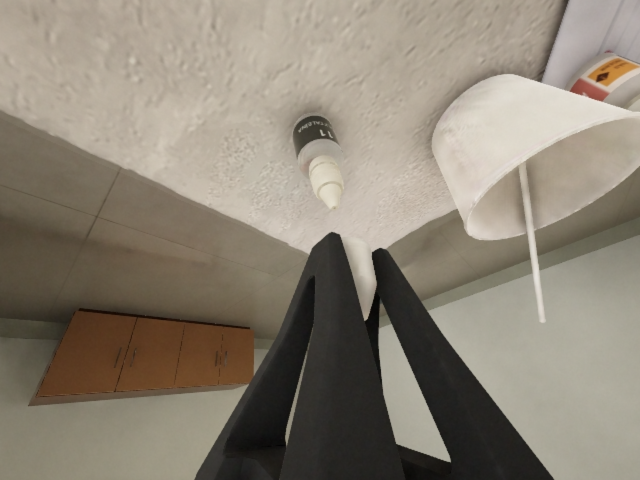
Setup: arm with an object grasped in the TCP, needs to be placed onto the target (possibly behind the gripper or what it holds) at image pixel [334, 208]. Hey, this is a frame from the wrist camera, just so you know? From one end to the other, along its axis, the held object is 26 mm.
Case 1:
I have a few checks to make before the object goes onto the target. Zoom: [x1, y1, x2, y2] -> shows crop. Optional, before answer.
[300, 160, 410, 270]
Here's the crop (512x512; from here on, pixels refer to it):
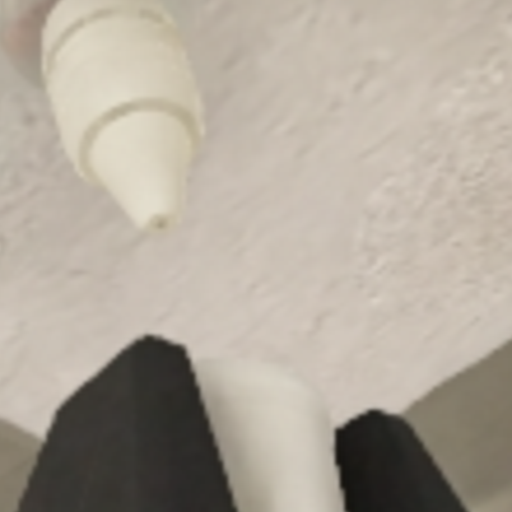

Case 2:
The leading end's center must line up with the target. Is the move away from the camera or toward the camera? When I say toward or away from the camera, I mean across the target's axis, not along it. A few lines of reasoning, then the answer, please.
Leading end at (209, 425), target at (161, 223)
Gap along the axis ≈ 17.6 mm
Pushed straight on, it lands at (167, 263)
Its miss has a component of 39.9 px away from the camera
Scale that way ≈ 7.44 px/mm
Offset = 39.9 / 7.44 = 5.4 mm
So: toward

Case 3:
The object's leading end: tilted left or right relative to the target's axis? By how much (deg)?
right, 6°

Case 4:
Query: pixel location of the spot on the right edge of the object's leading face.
(329, 406)

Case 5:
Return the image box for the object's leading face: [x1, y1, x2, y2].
[90, 356, 329, 482]

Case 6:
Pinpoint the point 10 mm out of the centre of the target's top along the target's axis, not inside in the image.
(184, 312)
